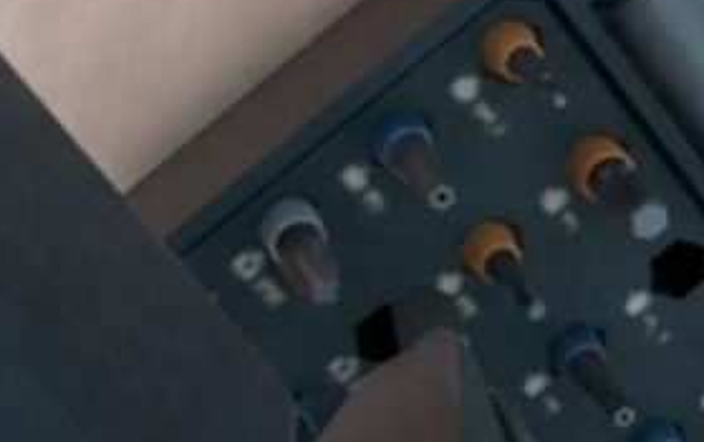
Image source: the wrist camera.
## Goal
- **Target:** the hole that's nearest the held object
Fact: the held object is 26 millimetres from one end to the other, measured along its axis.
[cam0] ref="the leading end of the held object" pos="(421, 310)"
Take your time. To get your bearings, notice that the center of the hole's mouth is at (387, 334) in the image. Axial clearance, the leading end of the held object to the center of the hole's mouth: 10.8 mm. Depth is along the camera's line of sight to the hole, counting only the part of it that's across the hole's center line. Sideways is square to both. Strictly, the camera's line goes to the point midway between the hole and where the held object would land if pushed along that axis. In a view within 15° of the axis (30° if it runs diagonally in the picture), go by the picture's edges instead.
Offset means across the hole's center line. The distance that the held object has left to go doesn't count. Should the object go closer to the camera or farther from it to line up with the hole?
Farther

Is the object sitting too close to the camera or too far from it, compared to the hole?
Too close

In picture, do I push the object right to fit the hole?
No

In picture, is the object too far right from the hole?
Yes

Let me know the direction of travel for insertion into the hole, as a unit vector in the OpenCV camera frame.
[-0.26, -0.38, 0.89]

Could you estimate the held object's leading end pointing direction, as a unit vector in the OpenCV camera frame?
[-0.15, -0.42, 0.89]

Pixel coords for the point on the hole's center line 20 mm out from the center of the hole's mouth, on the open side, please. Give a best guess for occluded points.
(441, 427)

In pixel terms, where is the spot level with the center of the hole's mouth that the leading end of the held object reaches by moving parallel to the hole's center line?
(393, 264)
